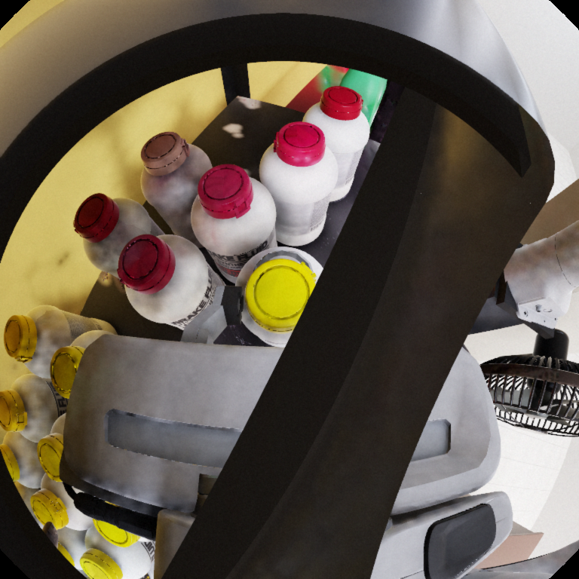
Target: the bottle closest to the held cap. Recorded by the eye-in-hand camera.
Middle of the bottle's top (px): (282, 278)
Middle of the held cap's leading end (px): (282, 297)
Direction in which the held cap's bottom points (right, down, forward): [-0.03, 0.24, 0.97]
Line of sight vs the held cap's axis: 12.3°
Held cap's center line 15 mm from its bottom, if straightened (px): (282, 291)
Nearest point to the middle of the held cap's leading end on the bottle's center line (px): (282, 277)
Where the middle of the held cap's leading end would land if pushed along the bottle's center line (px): (282, 297)
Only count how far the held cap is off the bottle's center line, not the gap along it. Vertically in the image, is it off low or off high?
Low
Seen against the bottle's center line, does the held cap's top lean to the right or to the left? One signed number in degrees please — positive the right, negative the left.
+0.5
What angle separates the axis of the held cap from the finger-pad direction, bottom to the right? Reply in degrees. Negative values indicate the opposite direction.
-0.1
